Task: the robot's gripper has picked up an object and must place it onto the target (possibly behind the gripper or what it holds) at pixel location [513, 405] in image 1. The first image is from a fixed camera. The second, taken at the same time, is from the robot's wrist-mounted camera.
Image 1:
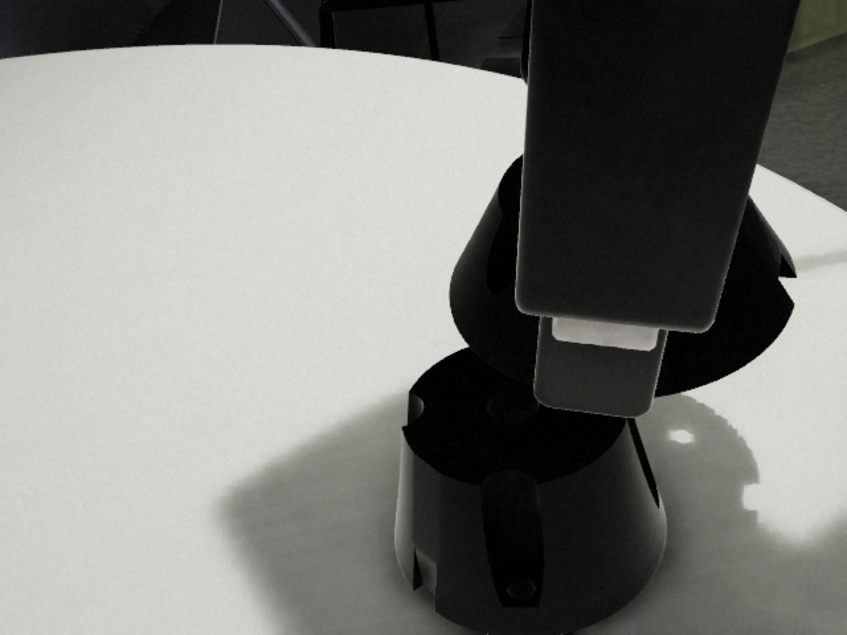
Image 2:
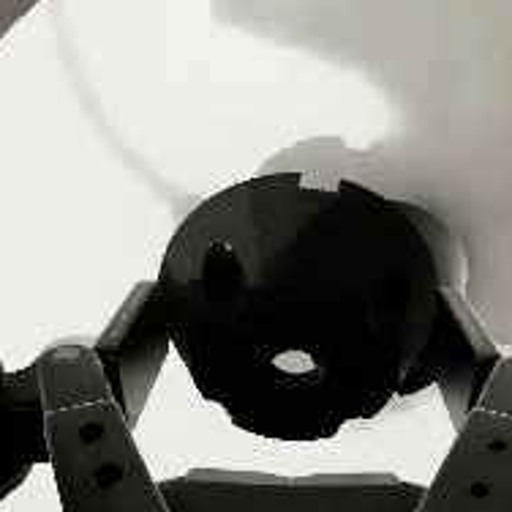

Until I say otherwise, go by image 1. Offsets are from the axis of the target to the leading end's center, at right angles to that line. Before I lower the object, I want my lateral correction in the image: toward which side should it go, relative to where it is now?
The left.
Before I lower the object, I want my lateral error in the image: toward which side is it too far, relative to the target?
The right.
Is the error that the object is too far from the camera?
Yes
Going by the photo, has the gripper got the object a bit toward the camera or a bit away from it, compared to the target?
A bit away from the camera, 22.5 mm.
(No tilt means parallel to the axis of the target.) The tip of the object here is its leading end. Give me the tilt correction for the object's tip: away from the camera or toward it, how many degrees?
Toward the camera, 5°
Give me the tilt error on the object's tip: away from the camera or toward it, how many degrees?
Away from the camera, 5°
